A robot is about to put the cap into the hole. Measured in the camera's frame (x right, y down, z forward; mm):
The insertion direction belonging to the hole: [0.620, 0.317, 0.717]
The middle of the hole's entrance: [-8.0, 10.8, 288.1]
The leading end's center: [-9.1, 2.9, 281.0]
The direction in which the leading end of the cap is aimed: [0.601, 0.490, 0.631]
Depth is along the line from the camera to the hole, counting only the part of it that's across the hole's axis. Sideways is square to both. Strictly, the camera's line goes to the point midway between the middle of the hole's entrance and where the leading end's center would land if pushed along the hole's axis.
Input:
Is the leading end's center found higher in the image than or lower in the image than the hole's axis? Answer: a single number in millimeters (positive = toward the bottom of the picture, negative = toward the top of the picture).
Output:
-6.5

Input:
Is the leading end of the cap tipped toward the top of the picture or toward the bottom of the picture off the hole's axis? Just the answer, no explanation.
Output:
Down

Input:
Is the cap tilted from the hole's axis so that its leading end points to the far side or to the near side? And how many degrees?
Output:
6° to the near side

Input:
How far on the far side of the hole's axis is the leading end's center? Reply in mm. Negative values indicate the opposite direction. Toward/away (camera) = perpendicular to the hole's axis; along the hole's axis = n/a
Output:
-1.9
